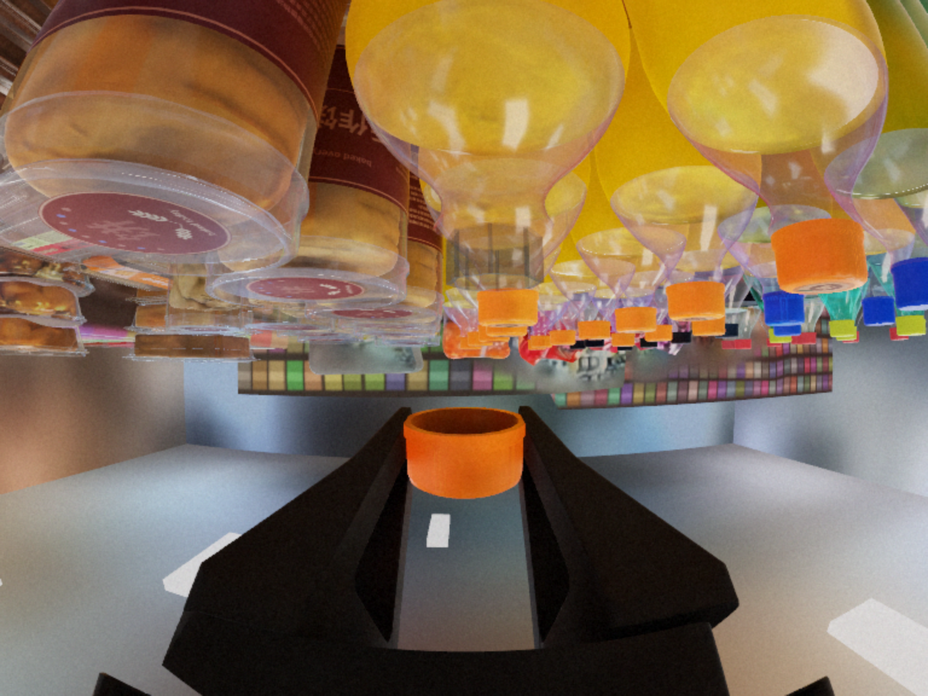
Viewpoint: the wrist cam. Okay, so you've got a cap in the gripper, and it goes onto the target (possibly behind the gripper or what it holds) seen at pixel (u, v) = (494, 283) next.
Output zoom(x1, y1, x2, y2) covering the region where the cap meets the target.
zoom(310, 160, 660, 510)
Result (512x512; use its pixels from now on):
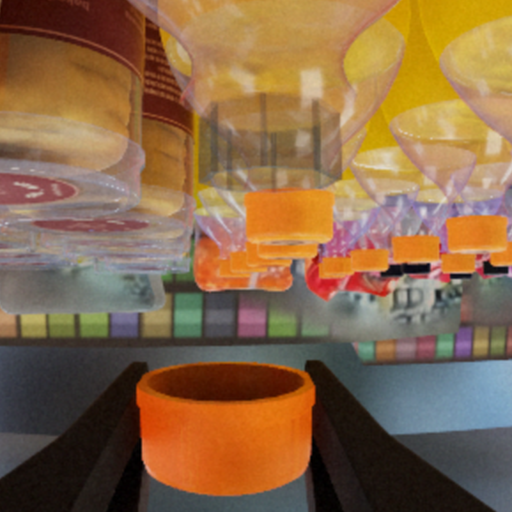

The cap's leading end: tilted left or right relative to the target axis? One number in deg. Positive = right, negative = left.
0

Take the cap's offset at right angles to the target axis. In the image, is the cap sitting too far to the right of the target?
No

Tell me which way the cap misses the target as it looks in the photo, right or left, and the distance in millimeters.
Left, 8.0 millimeters

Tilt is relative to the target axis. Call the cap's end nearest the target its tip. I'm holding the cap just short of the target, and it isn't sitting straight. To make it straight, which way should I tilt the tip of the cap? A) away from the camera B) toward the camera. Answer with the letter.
A

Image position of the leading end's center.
[225, 380]

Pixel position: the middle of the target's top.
[269, 180]

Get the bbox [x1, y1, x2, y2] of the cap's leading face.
[135, 361, 315, 405]

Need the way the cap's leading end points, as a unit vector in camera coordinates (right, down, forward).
[-0.01, -1.00, -0.07]

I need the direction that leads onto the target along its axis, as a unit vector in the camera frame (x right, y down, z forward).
[0.00, -1.00, 0.04]

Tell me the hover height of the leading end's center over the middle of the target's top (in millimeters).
35.8

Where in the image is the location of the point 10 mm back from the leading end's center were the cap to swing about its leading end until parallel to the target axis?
[225, 435]

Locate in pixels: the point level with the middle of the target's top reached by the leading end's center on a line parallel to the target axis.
[225, 178]
